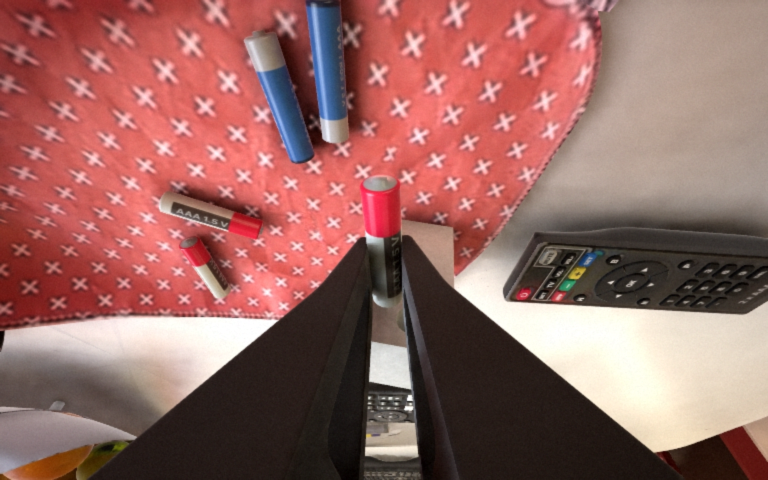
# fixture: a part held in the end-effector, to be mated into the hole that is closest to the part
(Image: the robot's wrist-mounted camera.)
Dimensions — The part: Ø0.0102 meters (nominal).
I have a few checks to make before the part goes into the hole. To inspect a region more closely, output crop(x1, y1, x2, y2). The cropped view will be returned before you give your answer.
crop(320, 200, 490, 370)
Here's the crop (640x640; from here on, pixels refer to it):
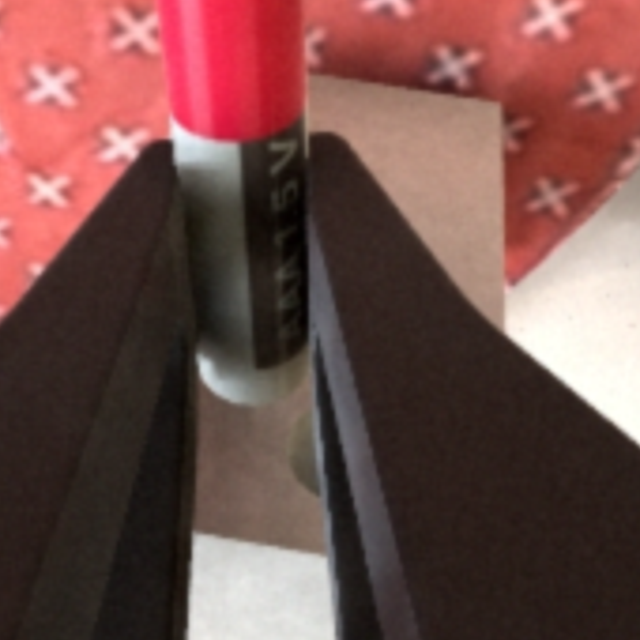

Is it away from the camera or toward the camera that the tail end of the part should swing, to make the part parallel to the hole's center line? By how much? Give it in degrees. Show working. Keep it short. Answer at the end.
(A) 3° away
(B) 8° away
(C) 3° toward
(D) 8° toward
Leading end at [256, 363]
30 mm back along its center line: [237, 94]
If it were straight, that would be at [291, 117]
The difference has a component of 15.8 px away from the camera
At about 9.15 px/mm, that's 15.8 / 9.15 = 1.7 mm
Its tail end leans asin(1.7 / 30) = 3° that way, so its leading end points toward the camera
Answer: C

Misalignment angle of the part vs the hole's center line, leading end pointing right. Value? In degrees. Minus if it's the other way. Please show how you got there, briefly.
Leading end at [256, 363]
30 mm back along its center line: [237, 94]
If it were straight, that would be at [291, 117]
The difference has a component of 59.7 px left
At about 13.67 px/mm, that's 59.7 / 13.67 = 4.4 mm
Its tail end leans asin(4.4 / 30) = 8° that way, so its leading end points right
Answer: 8
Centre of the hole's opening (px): [344, 452]
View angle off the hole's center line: 33°
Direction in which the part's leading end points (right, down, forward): [0.05, 0.78, 0.63]
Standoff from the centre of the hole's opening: 12.1 mm
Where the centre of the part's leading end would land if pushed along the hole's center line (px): [245, 437]
